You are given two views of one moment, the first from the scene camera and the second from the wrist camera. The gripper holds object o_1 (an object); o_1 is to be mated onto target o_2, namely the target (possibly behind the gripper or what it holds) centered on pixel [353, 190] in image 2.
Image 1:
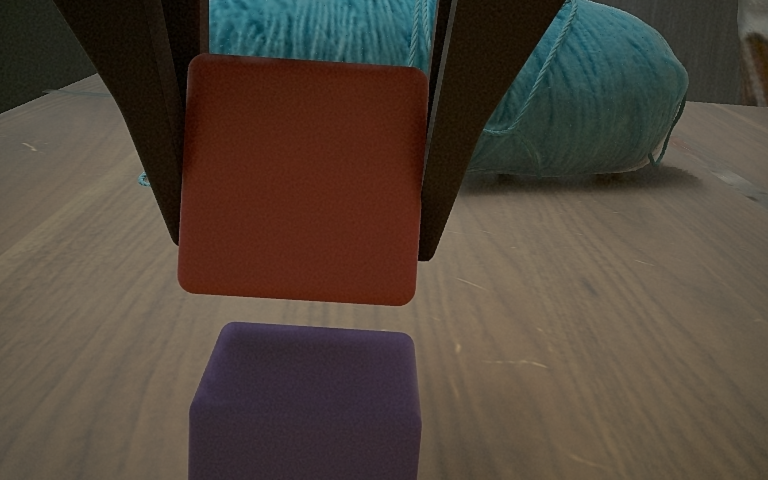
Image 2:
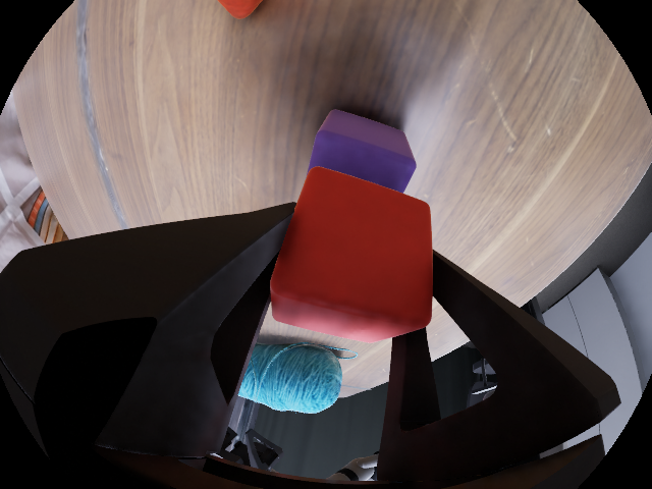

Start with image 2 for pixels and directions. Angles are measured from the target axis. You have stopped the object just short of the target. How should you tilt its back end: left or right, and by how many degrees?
Right, 2.8°
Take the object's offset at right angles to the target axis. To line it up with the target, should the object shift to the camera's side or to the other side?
the camera's side
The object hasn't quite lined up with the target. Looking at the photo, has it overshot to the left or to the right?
It has overshot to the right.
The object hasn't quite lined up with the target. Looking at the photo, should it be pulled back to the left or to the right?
It should be pulled back to the left.
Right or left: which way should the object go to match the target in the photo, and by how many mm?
Left, 2.3 mm
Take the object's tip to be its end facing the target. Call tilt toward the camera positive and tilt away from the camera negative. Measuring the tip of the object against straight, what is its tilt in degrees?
+13.7°
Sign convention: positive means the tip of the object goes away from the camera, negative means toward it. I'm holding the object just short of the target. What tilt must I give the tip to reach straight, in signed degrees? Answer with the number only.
13.7
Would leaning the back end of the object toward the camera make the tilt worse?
No
